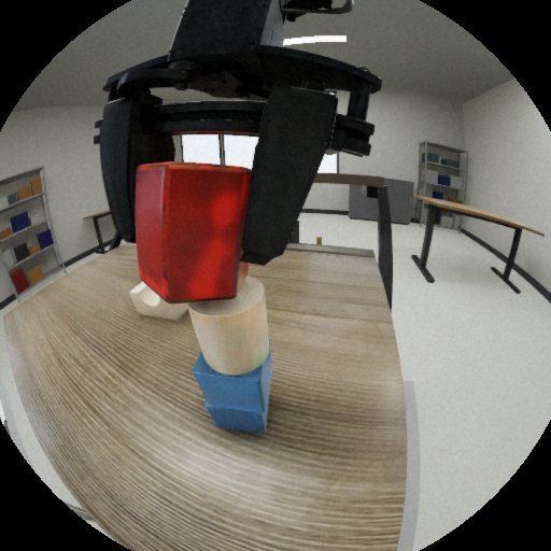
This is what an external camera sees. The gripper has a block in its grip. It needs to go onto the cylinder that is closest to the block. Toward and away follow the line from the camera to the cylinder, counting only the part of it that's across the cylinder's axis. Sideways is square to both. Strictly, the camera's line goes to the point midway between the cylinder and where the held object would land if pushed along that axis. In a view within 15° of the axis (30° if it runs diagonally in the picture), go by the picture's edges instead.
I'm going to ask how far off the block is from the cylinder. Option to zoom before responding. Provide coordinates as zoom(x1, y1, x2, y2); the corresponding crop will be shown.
zoom(60, 90, 320, 350)
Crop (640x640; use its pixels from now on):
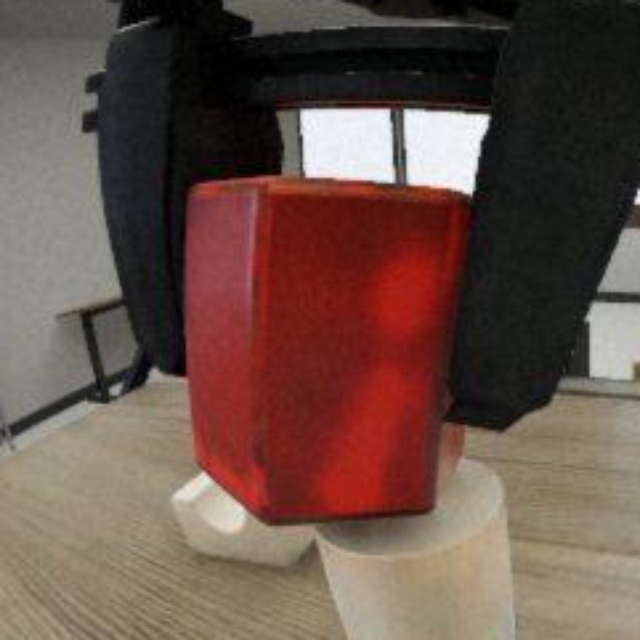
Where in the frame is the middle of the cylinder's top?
[406, 496]
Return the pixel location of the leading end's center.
[332, 463]
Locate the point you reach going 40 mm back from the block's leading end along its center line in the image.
[346, 187]
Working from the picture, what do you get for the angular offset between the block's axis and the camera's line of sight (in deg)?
63 degrees
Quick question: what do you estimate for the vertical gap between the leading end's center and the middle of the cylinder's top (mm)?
4.3 mm
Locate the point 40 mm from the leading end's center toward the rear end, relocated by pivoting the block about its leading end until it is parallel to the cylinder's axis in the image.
[289, 191]
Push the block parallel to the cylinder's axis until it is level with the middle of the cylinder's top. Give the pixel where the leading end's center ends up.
[337, 488]
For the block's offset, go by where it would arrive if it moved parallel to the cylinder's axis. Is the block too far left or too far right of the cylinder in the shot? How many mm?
Left, 9.9 mm
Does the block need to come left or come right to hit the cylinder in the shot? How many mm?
Right, 9.9 mm
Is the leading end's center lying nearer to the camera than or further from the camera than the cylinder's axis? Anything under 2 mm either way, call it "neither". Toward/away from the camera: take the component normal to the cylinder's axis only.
Further
